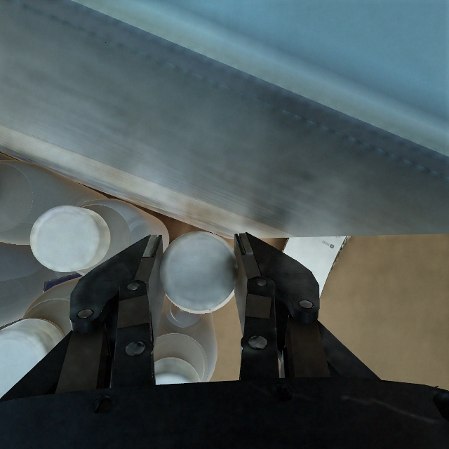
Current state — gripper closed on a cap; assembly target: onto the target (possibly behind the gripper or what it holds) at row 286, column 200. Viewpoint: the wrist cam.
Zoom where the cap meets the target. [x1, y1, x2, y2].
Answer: [110, 210, 260, 360]
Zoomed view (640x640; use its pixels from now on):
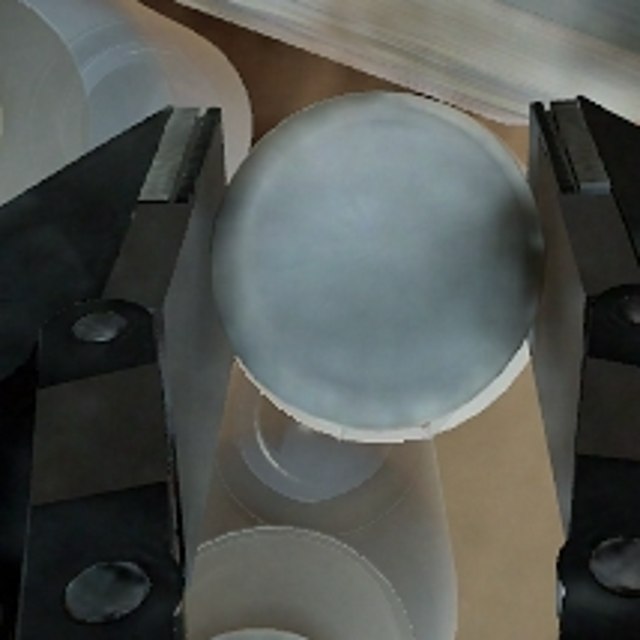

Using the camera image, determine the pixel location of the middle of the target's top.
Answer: (385, 327)

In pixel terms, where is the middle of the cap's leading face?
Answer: (380, 272)

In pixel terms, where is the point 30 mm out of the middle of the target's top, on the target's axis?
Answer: (386, 380)

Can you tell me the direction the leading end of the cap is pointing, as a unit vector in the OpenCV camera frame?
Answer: [-0.08, 0.28, 0.96]

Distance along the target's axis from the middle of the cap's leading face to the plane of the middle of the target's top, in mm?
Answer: Hard to tell from nearly end-on: roughly 6 to 21 mm. A look from the side would help.

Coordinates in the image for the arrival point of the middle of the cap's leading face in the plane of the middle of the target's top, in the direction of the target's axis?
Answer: (380, 263)

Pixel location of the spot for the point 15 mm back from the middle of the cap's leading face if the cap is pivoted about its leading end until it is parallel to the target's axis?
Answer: (379, 291)

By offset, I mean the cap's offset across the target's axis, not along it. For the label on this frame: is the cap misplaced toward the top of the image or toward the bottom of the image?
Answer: Top

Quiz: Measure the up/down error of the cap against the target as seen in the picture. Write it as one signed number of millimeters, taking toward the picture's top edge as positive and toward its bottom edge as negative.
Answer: +7.2 mm

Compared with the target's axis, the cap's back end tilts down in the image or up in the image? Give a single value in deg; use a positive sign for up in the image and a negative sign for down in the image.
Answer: 13

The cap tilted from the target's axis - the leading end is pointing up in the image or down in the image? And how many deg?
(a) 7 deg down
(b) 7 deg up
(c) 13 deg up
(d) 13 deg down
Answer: d

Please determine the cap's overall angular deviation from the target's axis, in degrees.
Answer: 13 deg
